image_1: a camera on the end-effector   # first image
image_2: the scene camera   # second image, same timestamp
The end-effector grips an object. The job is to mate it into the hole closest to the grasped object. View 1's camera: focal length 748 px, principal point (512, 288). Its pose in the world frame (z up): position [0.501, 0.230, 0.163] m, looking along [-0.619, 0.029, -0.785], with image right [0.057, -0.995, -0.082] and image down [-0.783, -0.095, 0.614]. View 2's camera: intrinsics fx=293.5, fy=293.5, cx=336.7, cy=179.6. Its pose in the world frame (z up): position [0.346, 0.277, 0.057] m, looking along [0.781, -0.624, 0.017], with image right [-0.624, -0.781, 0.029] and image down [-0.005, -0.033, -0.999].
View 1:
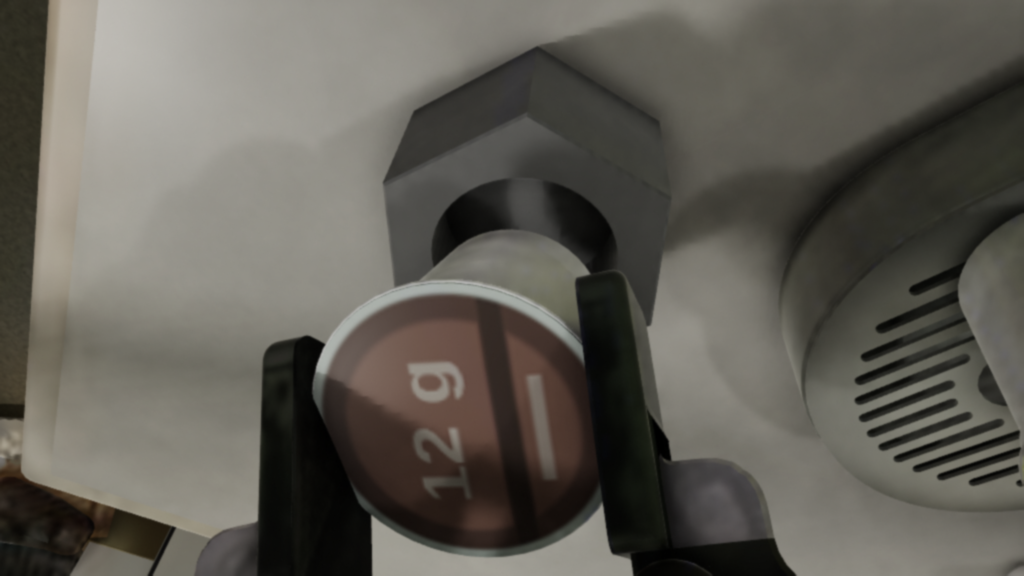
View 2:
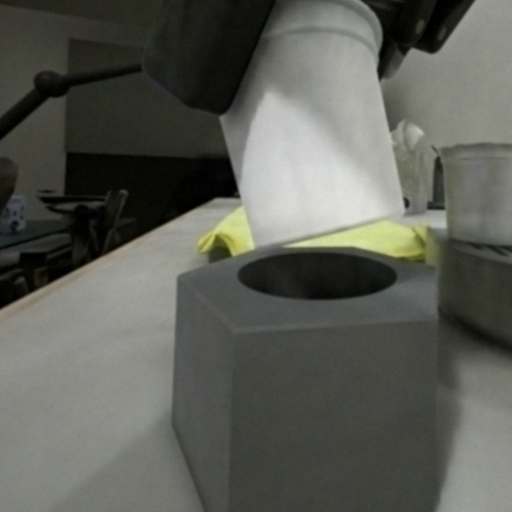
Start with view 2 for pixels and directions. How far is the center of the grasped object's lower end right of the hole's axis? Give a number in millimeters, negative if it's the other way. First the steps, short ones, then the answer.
Leading end at (331, 232), hole at (318, 269)
Gap along the axis ≈ 10.3 mm
Pushed straight in, it lands at (330, 276)
Its miss has a component of 12.2 px right
Scale that way ≈ 4.03 px/mm
Offset = 12.2 / 4.03 = 3.0 mm
=> 3.0
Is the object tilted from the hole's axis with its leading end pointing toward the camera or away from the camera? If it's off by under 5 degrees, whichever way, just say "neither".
Toward
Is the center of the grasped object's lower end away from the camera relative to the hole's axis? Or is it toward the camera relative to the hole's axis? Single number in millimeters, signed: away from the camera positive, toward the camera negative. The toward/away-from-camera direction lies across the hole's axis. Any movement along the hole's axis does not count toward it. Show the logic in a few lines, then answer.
View 2: leading end at (331, 232), hole at (318, 269)
View 1: leading end at (515, 311), hole at (523, 259)
Let g be the gap along the axis, d the offset away from view 2's camera, and s the offset to the right in view 2
s ≈ 3.0 mm
In view 2 it looks 8.5 mm out along the axis: 0.96 g + 0.28 d - 0.01 s = 8.5
In view 1 it looks 10.8 mm out along the axis: 0.59 g - 0.66 d + 0.46 s = 10.8
Solving: g = 10.3 mm, d = -5.0 mm
=> -5.0
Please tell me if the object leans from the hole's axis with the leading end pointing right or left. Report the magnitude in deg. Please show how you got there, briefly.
Leading end at (331, 232)
30 mm back along its center line: (304, 117)
If it were straight, that would be at (335, 108)
The difference has a component of 31.2 px left
At about 4.03 px/mm, that's 31.2 / 4.03 = 7.7 mm
Its tail end leans asin(7.7 / 30) = 15° that way, so its leading end points right
=> 15 degrees right
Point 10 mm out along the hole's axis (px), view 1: (520, 288)
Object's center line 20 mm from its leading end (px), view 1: (496, 354)
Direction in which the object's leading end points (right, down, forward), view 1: [0.18, -0.37, 0.91]
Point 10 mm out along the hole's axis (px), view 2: (319, 230)
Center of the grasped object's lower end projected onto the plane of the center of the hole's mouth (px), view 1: (519, 281)
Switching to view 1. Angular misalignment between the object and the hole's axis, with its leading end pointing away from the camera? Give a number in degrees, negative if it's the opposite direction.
15
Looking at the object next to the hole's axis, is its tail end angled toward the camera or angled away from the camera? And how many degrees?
15 degrees toward
